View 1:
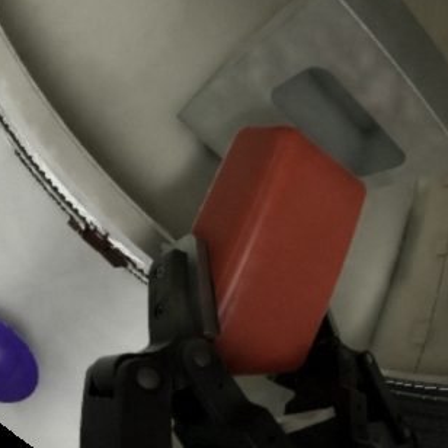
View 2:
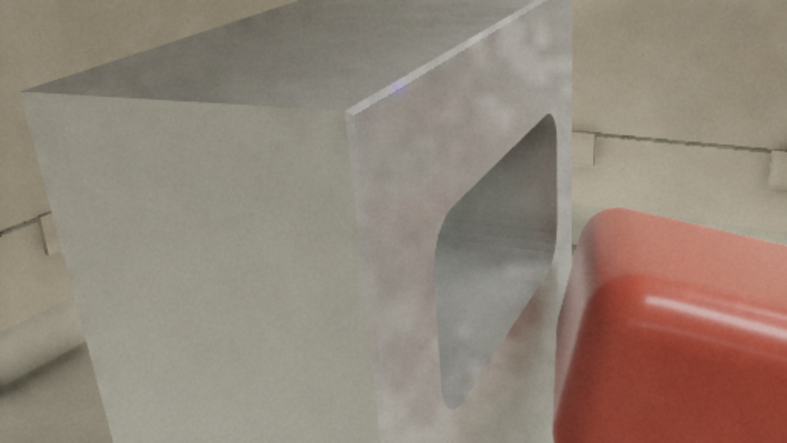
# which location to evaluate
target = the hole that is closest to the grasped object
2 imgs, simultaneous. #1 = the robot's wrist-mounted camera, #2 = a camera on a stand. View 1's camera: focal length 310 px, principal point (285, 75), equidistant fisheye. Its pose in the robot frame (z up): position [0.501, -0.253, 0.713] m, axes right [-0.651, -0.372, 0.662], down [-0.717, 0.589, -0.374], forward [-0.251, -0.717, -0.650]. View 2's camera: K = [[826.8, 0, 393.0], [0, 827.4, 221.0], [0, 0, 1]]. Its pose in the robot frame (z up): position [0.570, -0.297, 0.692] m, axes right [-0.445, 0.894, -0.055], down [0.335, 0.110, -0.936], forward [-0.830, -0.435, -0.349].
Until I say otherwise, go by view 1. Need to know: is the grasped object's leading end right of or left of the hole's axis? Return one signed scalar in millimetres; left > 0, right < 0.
8
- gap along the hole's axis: 12 mm

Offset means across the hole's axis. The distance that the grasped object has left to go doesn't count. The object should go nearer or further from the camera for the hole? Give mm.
Nearer, 8 mm.

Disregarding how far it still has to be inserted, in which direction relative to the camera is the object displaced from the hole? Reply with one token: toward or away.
away

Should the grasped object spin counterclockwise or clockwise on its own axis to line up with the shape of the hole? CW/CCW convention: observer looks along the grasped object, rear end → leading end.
counterclockwise

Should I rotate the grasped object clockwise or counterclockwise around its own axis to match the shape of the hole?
counterclockwise
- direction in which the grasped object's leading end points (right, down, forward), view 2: [-0.96, -0.23, 0.15]
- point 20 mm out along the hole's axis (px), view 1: (326, 164)
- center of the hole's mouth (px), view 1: (339, 130)
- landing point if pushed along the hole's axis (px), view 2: (505, 305)
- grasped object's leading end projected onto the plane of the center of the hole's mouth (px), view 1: (318, 134)
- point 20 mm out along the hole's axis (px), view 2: (615, 260)
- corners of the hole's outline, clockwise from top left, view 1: (263, 95), (319, 59), (412, 162), (353, 179)
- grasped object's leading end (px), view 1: (310, 154)
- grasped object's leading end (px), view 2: (568, 315)
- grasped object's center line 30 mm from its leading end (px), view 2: (734, 357)

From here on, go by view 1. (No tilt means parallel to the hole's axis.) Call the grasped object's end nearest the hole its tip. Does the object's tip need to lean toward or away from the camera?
It needs to lean away from the camera.

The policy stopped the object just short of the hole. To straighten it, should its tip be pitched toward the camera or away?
Its tip should be pitched away from the camera.
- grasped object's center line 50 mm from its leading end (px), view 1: (269, 260)
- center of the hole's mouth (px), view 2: (507, 246)
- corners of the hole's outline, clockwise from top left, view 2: (430, 228), (557, 104), (557, 257), (444, 429)

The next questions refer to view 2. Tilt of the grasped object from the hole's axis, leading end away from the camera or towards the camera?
towards

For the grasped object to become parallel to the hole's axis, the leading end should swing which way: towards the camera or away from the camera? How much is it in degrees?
away, 17°

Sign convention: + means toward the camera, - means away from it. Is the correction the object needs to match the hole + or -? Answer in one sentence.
The correction is +.

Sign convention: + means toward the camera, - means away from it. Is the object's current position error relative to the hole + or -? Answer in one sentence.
The error is -.
